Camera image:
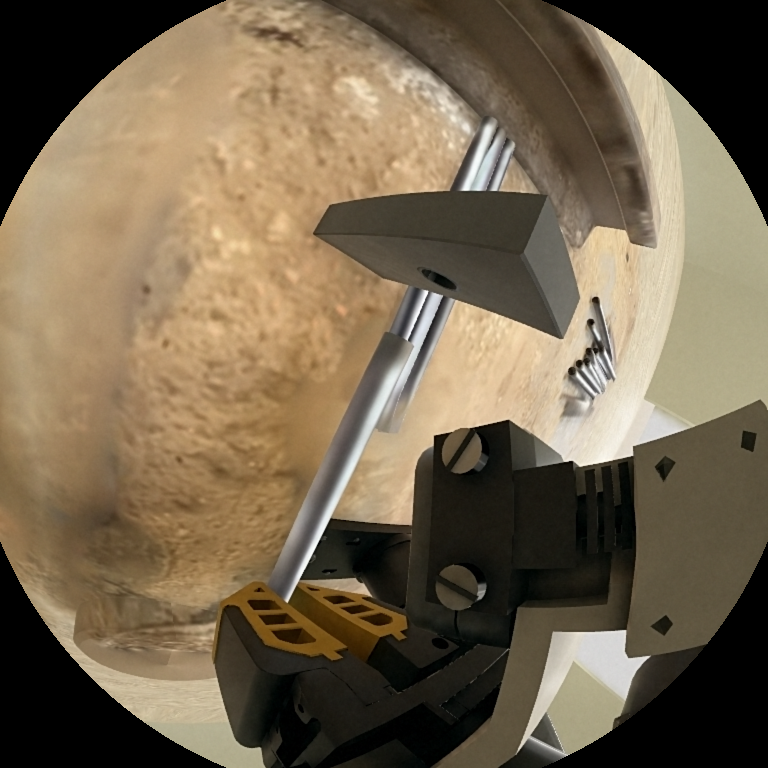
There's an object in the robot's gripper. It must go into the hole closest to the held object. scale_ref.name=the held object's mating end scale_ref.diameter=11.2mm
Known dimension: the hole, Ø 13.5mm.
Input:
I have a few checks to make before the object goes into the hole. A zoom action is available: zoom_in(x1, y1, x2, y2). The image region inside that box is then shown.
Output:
zoom_in(280, 240, 530, 490)
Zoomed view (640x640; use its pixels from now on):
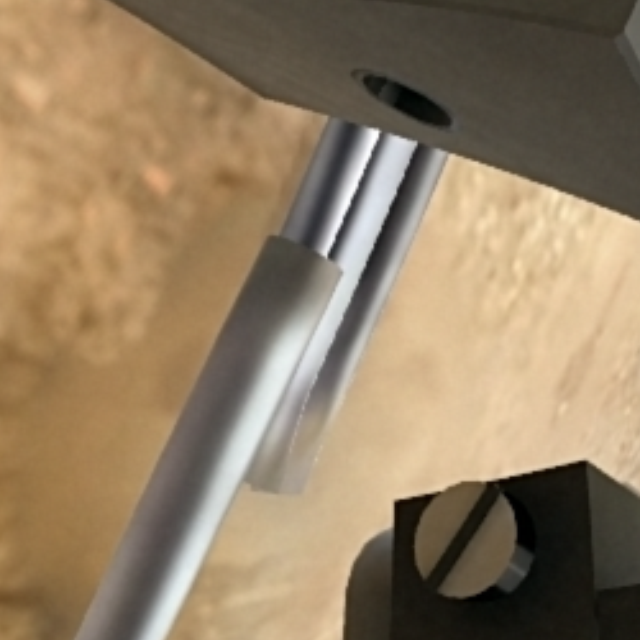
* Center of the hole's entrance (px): (407, 101)
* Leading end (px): (305, 254)
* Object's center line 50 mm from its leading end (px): (143, 589)
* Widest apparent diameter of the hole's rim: 102 px
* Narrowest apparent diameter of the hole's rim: 25 px
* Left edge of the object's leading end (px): (266, 236)
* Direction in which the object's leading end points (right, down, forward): [0.44, -0.90, 0.02]
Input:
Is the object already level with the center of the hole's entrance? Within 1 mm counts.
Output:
No
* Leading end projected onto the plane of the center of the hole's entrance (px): (390, 91)
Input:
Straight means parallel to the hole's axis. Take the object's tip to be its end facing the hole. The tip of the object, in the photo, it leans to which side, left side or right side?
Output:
left
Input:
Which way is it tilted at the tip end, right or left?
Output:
left
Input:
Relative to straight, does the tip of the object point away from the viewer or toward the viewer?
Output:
away
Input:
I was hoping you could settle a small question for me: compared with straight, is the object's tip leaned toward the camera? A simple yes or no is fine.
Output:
No
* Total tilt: 10 deg
